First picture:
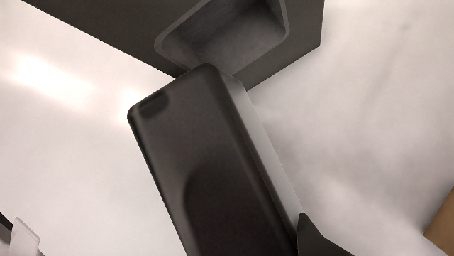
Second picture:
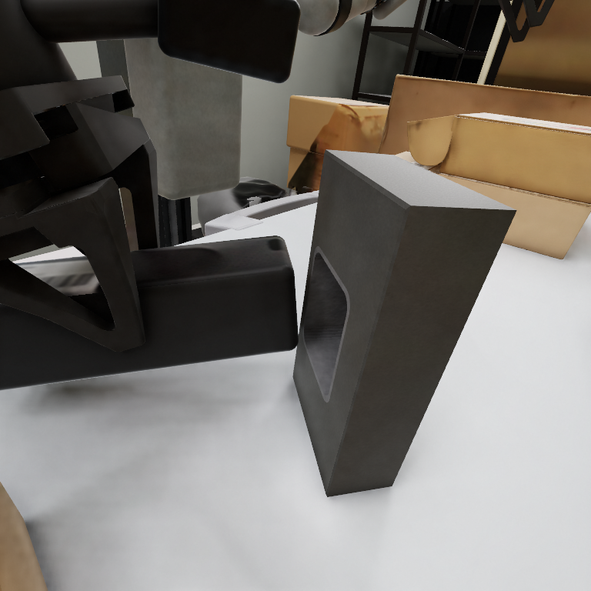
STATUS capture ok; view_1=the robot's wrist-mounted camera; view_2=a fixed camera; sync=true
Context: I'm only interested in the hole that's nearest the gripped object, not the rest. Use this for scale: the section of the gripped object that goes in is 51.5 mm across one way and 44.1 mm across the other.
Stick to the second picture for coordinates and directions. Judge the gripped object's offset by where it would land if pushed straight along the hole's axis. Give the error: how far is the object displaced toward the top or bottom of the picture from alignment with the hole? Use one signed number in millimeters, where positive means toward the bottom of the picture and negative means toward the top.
-16.3 mm

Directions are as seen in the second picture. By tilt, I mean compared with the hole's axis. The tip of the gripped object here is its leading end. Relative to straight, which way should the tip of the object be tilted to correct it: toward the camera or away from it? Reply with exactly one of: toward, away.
away

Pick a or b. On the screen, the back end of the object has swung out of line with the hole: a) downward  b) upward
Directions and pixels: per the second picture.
a

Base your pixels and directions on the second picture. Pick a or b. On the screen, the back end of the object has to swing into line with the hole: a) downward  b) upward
b

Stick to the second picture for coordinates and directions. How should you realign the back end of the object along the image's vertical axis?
Tilt it up

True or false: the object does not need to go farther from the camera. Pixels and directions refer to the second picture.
True

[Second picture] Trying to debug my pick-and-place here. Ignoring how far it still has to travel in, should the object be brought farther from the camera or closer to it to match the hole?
Closer

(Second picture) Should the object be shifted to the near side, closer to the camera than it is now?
Yes
